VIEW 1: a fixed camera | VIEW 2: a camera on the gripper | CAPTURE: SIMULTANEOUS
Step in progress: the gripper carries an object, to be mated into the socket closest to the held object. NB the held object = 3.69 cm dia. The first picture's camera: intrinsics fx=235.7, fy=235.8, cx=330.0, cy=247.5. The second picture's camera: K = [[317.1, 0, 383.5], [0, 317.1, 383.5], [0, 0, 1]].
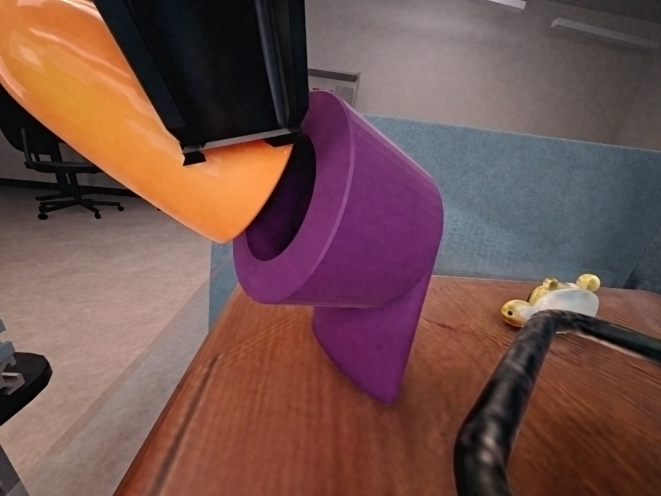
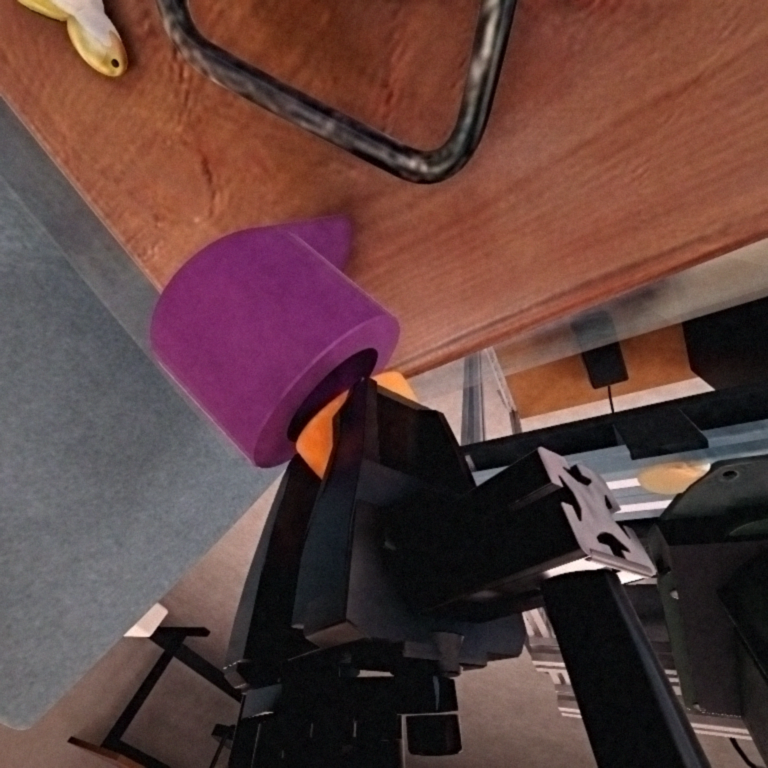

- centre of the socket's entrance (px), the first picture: (274, 196)
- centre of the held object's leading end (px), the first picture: (257, 181)
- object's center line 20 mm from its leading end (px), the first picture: (172, 129)
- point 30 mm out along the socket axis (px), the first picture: (142, 146)
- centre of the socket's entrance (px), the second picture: (336, 396)
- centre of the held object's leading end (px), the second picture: (349, 409)
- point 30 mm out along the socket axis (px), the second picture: (408, 464)
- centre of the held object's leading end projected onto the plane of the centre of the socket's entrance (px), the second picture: (333, 394)
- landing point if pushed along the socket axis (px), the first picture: (279, 190)

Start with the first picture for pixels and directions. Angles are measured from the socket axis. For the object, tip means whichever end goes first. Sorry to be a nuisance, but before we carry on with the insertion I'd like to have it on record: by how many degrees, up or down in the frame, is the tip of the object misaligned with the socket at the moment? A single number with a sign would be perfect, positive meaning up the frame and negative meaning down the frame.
-11°

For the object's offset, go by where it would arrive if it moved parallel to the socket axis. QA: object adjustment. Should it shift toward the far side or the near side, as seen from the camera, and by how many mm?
Far side, 1.5 mm

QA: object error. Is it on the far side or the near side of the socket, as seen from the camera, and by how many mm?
Near side, 1.5 mm

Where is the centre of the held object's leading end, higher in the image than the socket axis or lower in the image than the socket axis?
higher

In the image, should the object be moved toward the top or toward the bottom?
Bottom

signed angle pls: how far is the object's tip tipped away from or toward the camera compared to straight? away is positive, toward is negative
-5°

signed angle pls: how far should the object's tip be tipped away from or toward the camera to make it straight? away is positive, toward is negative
+5°

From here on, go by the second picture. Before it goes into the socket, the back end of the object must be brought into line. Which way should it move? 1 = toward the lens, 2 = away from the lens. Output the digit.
2
